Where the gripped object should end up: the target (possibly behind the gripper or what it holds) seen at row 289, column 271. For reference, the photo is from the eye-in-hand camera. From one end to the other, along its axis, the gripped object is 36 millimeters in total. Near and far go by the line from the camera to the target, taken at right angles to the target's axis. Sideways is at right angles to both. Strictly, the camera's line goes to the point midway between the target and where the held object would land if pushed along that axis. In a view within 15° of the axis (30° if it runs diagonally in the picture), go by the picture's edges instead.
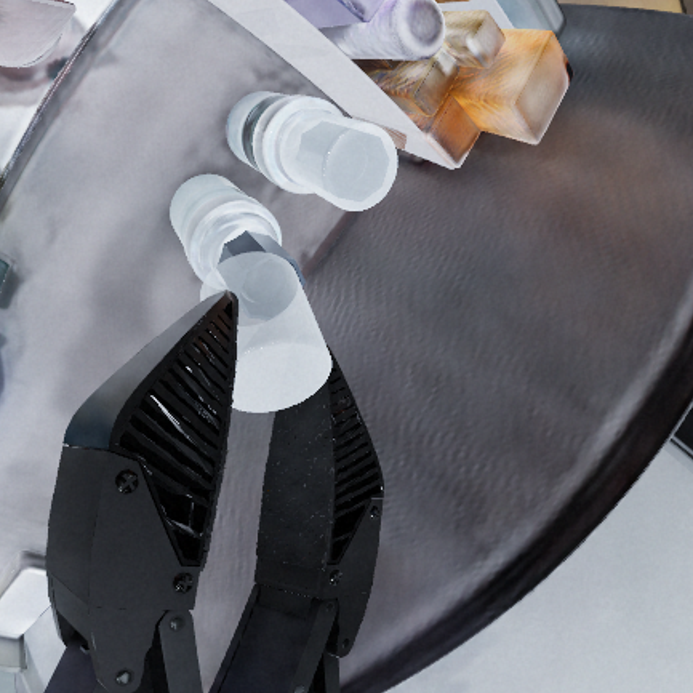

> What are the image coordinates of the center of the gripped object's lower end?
[249, 291]
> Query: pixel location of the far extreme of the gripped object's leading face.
[272, 318]
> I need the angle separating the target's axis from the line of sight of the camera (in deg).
36°
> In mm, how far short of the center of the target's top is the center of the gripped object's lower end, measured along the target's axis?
10 mm
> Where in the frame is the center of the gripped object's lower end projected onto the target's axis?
[281, 302]
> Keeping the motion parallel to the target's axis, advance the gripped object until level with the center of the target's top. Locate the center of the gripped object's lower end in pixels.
[240, 278]
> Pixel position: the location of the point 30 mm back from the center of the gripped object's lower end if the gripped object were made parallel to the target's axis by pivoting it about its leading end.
[287, 343]
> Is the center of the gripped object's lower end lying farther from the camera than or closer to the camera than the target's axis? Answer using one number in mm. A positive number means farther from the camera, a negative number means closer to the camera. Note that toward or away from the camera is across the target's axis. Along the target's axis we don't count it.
-11
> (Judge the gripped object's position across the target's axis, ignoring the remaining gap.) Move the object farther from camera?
Yes
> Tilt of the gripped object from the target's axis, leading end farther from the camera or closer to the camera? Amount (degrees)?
Closer, 7°
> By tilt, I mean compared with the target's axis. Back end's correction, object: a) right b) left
a
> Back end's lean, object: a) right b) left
b
